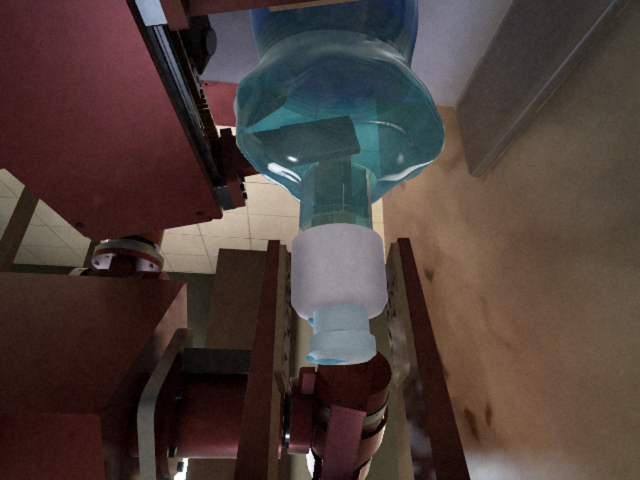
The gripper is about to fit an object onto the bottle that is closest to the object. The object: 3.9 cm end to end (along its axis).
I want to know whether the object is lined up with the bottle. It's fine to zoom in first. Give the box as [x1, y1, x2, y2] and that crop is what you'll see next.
[220, 150, 490, 420]
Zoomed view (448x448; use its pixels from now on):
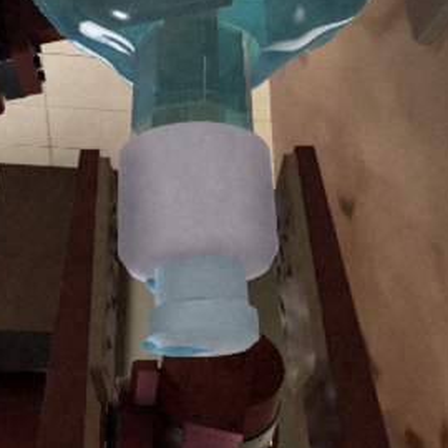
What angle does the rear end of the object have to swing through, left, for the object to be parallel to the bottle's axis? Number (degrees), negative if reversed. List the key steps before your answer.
Leading end at [194, 159]
30 mm back along its center line: [200, 305]
If it were straight, that would be at [195, 305]
The difference has a component of 4.1 px right
At about 5.45 px/mm, that's 4.1 / 5.45 = 0.8 mm
Its rear end leans asin(0.8 / 30) = 2° that way, so its leading end points left
Answer: 2
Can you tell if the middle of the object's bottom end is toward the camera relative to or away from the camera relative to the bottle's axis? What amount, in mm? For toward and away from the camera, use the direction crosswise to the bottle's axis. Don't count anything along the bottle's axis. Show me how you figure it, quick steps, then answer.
Leading end at [194, 159], bottle at [193, 132]
Gap along the axis ≈ 5.4 mm
Pushed straight on, it lands at [193, 136]
Its miss has a component of 3.7 px away from the camera
Scale that way ≈ 2.33 px/mm
Offset = 3.7 / 2.33 = 1.6 mm
Answer: away, 1.6 mm
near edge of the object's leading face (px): [193, 121]
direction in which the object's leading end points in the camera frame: [-0.02, -0.89, 0.46]
